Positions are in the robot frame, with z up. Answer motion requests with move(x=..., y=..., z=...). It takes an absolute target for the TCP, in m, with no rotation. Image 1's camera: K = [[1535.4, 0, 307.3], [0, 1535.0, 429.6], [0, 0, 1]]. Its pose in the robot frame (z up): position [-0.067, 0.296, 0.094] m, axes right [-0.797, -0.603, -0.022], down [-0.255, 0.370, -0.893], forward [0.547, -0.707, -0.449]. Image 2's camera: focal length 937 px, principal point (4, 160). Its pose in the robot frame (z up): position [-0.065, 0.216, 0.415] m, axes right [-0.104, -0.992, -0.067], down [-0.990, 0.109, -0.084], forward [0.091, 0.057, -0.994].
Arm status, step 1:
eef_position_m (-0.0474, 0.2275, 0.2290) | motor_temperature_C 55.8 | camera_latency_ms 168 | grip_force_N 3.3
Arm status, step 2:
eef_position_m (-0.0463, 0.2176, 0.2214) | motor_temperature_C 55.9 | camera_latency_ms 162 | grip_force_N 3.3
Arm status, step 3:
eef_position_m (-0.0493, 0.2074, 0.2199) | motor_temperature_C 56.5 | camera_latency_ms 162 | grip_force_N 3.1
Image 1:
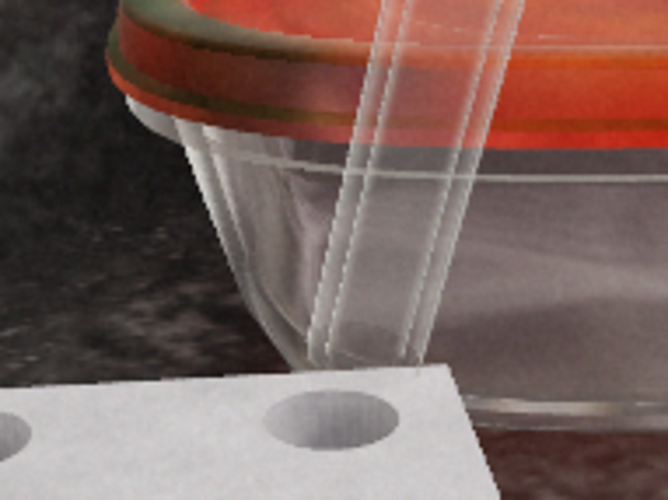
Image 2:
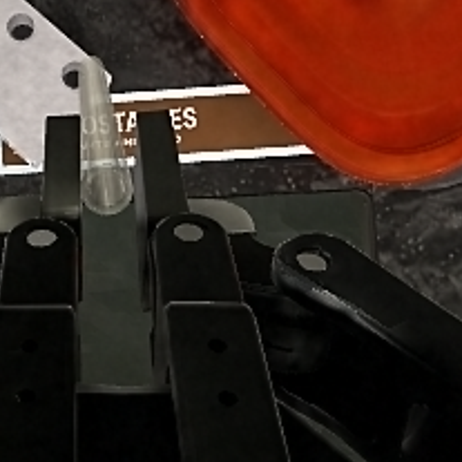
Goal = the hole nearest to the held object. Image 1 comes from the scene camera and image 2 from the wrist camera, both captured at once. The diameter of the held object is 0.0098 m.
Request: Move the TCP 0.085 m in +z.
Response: move(x=-0.0493, y=0.2074, z=0.3049)
